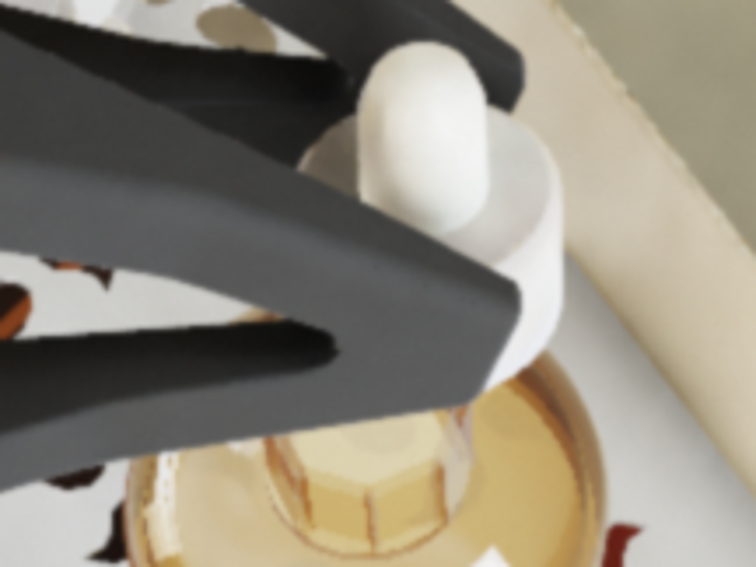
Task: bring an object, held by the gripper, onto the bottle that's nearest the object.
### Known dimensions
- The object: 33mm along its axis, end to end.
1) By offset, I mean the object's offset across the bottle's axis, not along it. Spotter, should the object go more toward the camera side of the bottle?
No
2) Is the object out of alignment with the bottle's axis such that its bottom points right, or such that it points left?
right
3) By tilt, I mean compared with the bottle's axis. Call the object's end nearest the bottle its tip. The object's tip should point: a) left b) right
a
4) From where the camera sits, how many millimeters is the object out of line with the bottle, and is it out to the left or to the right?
6 mm, to the right
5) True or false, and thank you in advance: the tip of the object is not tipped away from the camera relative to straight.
True
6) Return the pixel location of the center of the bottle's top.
(365, 404)
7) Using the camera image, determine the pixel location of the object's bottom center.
(428, 297)
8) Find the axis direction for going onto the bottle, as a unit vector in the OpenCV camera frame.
[-0.06, 0.49, 0.87]
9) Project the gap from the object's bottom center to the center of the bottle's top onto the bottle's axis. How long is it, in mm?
22 mm
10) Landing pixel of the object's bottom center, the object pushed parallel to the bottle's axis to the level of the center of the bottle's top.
(433, 408)
